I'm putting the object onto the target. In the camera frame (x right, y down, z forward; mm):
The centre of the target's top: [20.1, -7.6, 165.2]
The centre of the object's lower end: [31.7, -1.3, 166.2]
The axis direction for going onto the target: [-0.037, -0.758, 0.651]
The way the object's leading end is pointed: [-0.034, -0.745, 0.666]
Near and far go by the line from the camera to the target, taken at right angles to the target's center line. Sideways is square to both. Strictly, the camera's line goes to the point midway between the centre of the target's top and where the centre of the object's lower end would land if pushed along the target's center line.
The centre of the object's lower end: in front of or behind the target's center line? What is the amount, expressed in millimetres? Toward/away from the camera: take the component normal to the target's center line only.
behind, 7 mm
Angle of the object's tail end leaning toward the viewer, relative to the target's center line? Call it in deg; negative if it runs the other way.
1
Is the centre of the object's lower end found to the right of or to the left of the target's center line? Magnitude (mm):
right, 10 mm
